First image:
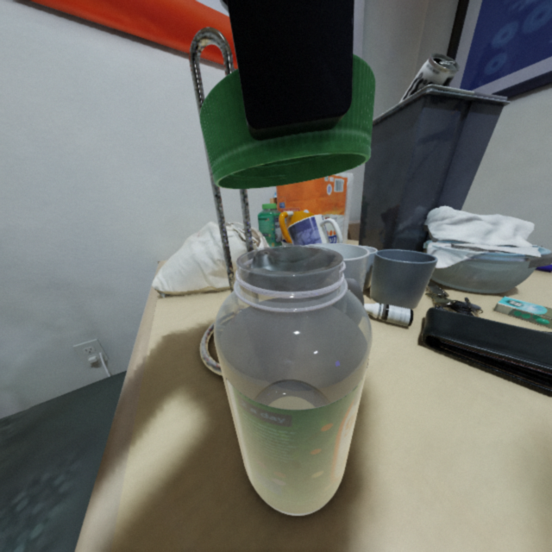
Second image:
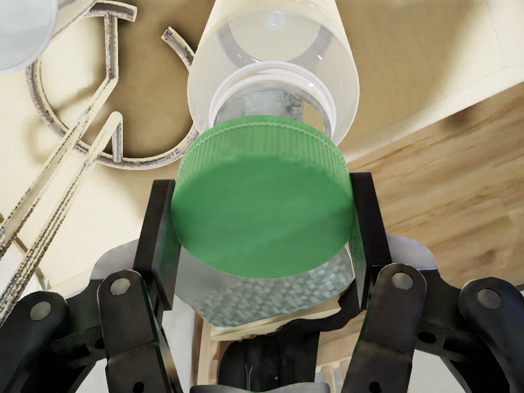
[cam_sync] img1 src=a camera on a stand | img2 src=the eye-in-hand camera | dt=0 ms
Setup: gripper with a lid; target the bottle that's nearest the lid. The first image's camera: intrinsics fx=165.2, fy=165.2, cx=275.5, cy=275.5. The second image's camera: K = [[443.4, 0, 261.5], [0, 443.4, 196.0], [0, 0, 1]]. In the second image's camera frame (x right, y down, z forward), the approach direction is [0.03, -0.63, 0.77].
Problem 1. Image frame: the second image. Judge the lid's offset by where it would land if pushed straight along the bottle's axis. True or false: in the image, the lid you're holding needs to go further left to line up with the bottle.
False

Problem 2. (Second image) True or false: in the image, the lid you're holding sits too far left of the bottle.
True

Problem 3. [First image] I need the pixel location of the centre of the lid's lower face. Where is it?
[288, 176]

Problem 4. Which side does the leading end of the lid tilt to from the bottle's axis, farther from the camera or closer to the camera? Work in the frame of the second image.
closer

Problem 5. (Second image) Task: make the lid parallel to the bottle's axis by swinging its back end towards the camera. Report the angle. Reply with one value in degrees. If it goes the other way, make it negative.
5

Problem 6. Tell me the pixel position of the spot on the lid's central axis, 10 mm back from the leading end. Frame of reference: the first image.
[285, 146]

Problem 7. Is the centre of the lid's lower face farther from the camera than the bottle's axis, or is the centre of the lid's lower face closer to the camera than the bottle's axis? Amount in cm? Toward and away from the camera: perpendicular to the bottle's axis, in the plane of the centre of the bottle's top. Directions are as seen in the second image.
closer, 0.1 cm

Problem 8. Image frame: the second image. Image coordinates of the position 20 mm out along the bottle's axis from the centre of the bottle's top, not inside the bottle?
[270, 166]

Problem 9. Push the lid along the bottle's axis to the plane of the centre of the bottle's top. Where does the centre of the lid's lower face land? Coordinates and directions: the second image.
[265, 136]

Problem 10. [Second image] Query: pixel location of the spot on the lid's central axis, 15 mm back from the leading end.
[262, 217]

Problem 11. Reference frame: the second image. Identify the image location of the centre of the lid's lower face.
[263, 185]

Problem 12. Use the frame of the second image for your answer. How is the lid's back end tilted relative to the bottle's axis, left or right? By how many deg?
right, 1°

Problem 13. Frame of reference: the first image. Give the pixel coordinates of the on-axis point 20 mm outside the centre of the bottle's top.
[287, 210]

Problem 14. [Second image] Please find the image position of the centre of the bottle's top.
[271, 137]

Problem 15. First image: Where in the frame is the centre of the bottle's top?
[288, 255]

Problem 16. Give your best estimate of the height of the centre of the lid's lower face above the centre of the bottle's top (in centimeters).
3.3 cm

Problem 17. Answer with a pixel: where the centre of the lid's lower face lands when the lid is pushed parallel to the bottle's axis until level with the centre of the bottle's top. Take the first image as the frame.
[289, 254]
